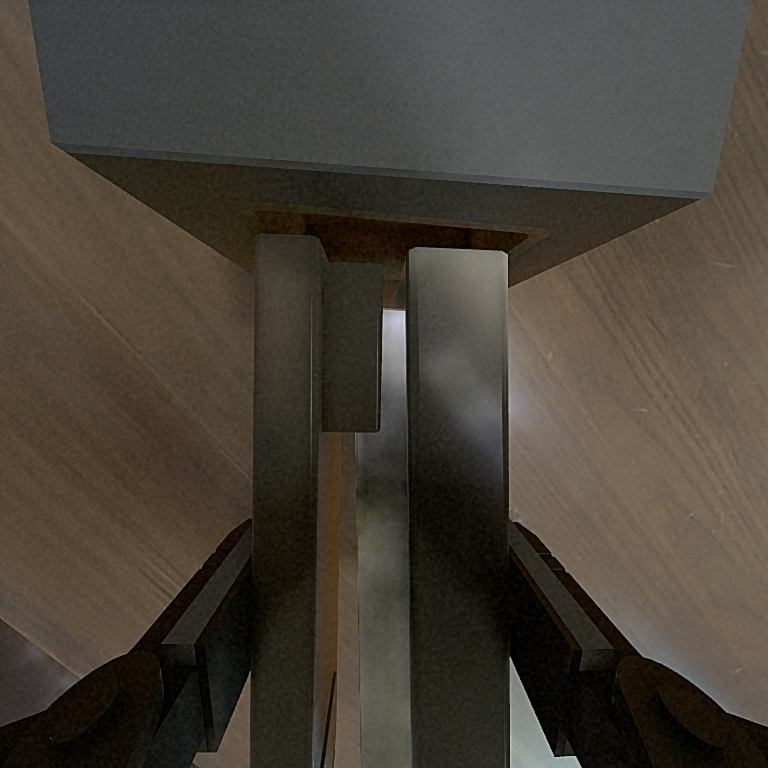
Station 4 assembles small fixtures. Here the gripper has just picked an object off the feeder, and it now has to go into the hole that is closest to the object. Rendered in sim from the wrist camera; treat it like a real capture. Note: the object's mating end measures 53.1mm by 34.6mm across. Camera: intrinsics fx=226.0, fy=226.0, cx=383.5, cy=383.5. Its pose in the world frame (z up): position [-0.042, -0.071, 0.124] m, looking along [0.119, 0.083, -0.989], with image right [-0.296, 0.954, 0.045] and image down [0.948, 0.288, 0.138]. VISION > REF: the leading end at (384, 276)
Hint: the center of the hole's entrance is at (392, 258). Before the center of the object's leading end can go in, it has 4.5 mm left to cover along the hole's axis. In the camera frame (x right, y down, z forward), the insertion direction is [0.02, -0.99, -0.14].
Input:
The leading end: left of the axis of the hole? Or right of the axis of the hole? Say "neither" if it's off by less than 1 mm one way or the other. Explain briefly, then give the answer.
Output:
Leading end at (384, 276), hole at (392, 258)
Gap along the axis ≈ 4.5 mm
Pushed straight in, it lands at (385, 259)
Its miss has a component of 7.8 px left
Scale that way ≈ 3.7 px/mm
Offset = 7.8 / 3.7 = 2.1 mm
Final answer: left
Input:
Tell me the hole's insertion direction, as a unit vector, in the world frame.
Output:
[-0.96, -0.27, 0.00]
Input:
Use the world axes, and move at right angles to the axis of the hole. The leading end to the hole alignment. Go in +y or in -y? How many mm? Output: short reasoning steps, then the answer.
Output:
Move right ≈ 2.1 mm, along [-0.27, 0.96, 0.06]
Move away from the camera ≈ -0.3 mm, along [-0.02, 0.05, -1.00]
y: 2.1 × 0.96 + -0.3 × 0.05 = 2.0 mm
Final answer: 2.0 mm +y
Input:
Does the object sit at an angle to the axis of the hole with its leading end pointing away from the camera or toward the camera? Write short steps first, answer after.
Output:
If it were straight, the object would be seen about 73° from end-on
It's seen about 66° from end-on
Its tail end leans 73 - 66 = 7° toward the camera, so its leading end points away from the camera
Final answer: away
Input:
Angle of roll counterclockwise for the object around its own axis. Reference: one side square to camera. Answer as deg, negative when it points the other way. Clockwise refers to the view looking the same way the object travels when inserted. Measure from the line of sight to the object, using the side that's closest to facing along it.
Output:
-2
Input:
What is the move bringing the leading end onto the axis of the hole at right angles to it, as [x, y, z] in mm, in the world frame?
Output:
[-0.6, 2.0, 0.4]
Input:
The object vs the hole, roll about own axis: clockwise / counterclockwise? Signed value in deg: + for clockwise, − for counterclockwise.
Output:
-1
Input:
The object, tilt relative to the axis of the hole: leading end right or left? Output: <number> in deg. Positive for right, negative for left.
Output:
0
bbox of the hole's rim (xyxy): [251, 209, 541, 283]
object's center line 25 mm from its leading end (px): (382, 368)
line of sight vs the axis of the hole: 69°
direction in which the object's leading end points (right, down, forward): [0.02, -1.00, -0.02]
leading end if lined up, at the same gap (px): (392, 276)
